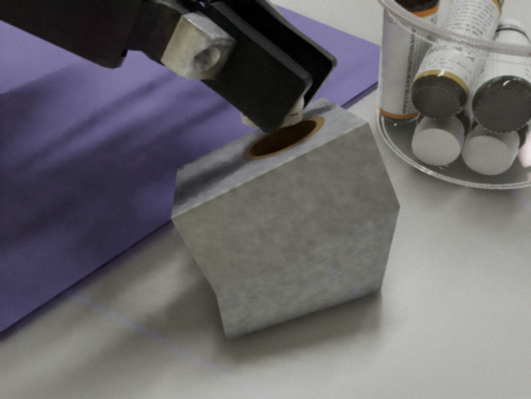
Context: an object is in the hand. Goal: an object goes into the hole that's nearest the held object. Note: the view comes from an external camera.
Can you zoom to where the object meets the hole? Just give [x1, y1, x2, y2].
[210, 80, 340, 210]
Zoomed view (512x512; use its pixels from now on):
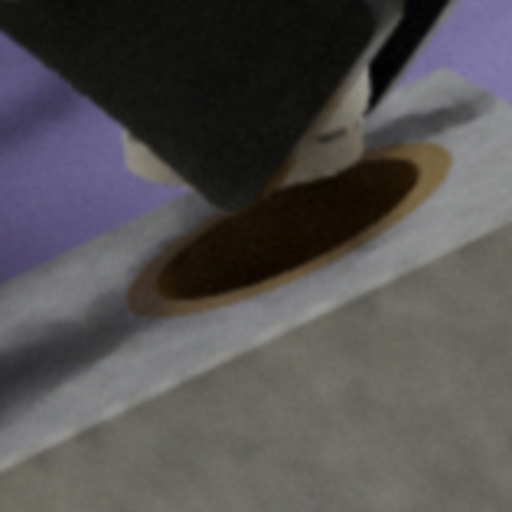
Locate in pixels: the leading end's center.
(244, 156)
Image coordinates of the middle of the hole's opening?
(285, 227)
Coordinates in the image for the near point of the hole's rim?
(303, 264)
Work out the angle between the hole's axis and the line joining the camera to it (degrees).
74
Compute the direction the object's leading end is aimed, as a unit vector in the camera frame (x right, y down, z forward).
[0.05, 0.91, 0.42]
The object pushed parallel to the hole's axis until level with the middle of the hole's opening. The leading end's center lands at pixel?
(269, 211)
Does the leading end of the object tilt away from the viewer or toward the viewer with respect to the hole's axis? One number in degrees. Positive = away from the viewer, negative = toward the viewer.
3
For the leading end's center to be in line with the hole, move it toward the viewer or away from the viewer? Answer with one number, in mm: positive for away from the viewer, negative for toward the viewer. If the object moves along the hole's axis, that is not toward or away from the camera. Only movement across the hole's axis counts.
-7
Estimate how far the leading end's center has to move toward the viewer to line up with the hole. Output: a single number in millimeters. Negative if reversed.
7
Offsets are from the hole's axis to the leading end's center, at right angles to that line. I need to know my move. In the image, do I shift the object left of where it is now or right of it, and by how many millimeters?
Right of it, 1 mm
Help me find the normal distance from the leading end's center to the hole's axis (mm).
7
